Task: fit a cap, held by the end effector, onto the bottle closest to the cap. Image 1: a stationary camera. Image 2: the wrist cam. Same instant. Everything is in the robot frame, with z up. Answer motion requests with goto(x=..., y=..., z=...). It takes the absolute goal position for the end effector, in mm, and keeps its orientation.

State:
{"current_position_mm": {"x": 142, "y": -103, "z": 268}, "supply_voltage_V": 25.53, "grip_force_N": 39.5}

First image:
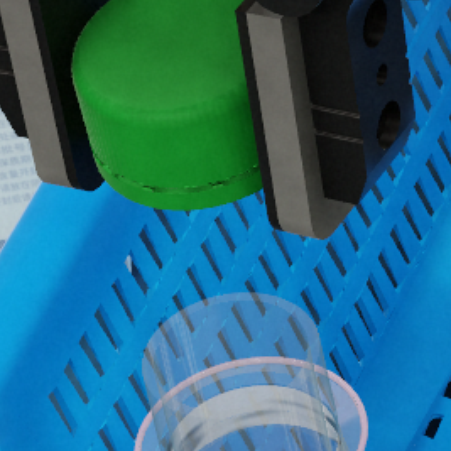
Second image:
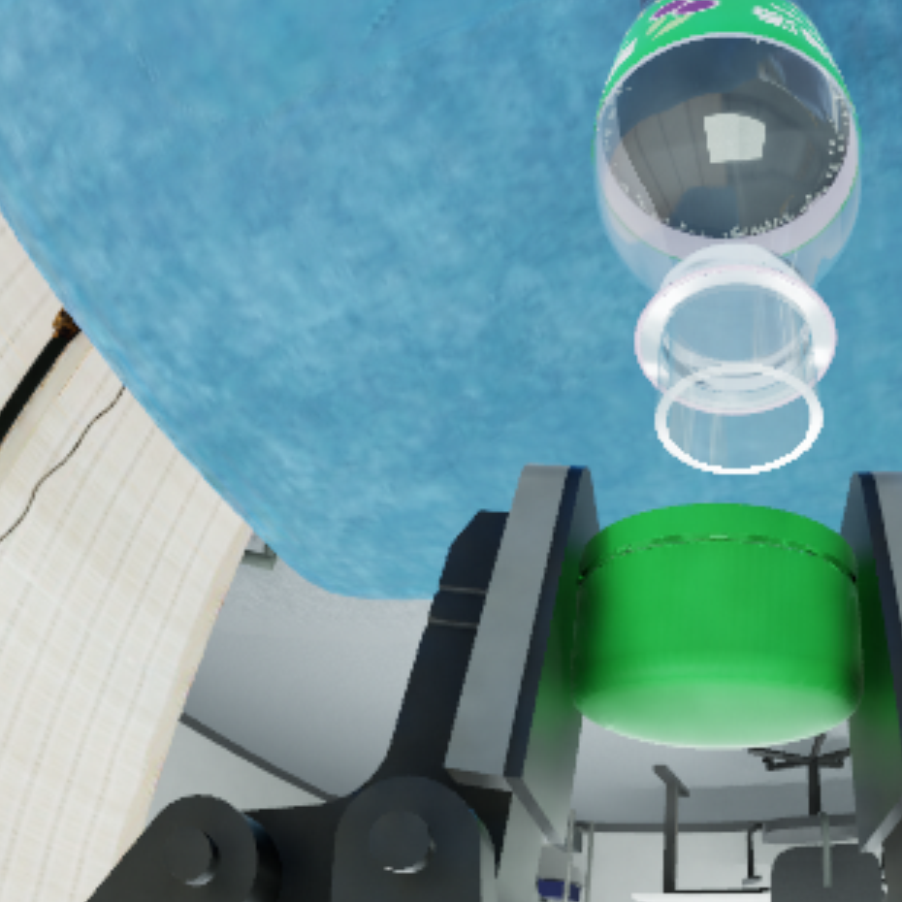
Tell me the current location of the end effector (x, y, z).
{"x": 142, "y": -103, "z": 268}
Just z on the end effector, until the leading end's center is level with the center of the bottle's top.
goto(x=142, y=-103, z=237)
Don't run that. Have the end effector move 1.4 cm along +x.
goto(x=156, y=-103, z=268)
